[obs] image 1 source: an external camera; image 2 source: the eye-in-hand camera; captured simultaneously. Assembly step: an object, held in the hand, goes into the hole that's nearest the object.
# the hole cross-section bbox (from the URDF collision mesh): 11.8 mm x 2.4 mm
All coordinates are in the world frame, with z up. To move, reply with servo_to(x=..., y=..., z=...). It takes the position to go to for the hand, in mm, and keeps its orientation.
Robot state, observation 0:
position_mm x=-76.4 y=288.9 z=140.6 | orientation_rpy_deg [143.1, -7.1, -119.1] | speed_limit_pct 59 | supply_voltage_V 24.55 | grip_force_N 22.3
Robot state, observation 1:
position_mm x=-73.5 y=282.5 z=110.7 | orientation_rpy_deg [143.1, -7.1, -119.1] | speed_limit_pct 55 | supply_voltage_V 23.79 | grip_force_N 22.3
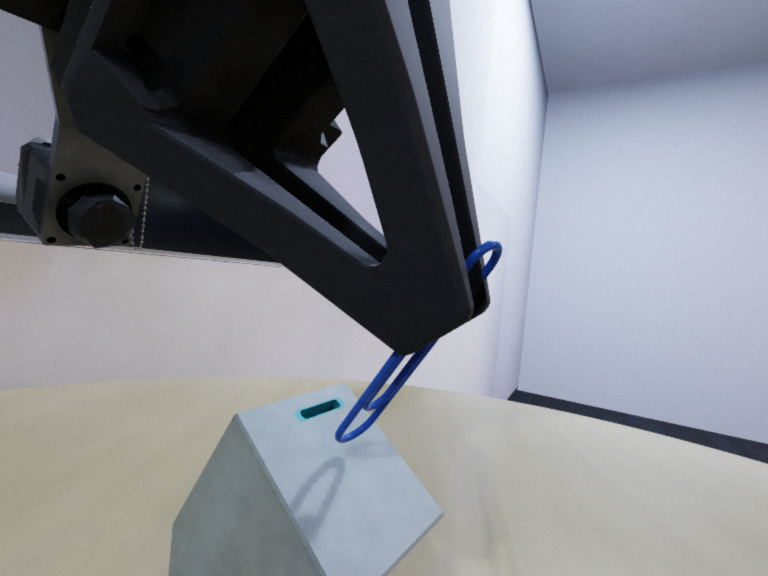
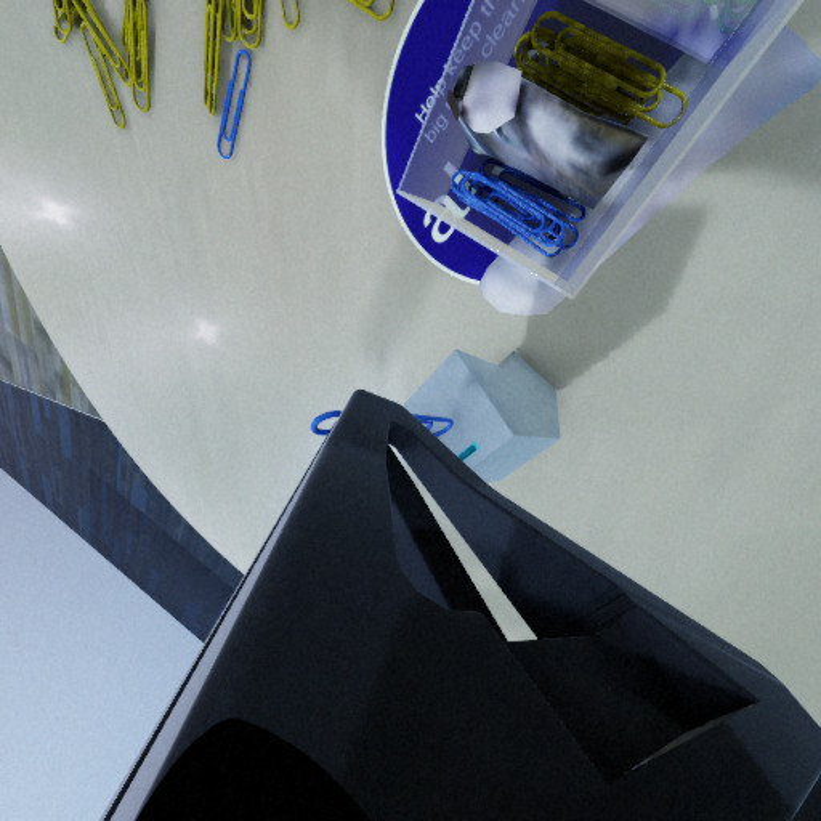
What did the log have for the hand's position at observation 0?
x=-76.4 y=288.9 z=140.6
